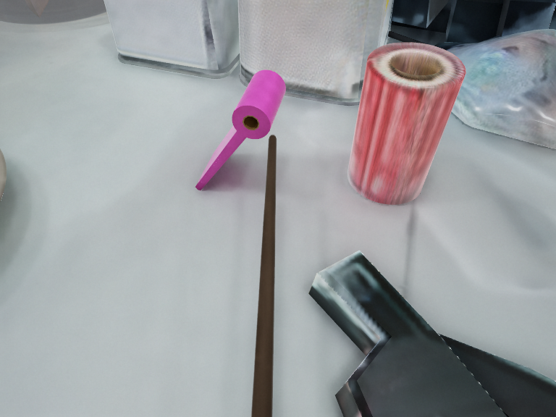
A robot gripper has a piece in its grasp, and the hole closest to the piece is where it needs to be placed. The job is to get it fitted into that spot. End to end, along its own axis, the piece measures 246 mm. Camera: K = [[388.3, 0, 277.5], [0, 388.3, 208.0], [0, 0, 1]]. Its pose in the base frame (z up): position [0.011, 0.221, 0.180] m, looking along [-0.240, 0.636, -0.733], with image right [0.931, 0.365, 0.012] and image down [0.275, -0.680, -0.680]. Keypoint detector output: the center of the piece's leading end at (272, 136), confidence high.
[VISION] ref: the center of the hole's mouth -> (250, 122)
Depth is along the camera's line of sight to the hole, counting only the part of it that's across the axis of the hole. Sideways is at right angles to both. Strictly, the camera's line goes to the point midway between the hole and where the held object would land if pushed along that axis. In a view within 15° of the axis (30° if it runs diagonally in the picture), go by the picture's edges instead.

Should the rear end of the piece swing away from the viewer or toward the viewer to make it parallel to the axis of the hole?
toward

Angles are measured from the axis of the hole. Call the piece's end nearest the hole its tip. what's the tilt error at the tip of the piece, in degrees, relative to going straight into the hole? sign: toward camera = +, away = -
+2°

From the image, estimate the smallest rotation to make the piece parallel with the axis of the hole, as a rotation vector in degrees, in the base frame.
[-6, -1, -12]

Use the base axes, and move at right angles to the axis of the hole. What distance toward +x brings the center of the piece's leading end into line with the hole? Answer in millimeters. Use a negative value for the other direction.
-14

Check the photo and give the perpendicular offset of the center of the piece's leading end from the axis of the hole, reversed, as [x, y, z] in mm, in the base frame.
[-13.7, -2.0, 0.5]

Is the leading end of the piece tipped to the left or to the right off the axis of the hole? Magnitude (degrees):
13° left

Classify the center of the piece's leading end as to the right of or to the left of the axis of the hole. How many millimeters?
13 mm right

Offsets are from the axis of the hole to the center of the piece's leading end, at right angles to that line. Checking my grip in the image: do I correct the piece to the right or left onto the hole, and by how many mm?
Left, 13 mm

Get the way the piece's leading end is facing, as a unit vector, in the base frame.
[-0.35, 0.93, 0.11]

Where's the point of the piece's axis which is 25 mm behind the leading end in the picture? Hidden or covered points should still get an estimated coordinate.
(271, 172)

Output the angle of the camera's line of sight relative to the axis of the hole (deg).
38

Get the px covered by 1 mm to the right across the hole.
1.9

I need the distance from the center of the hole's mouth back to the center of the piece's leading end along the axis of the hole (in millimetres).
8

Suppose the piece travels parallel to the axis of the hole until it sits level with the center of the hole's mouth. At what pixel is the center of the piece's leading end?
(276, 127)

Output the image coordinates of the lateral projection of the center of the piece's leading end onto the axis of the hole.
(246, 131)
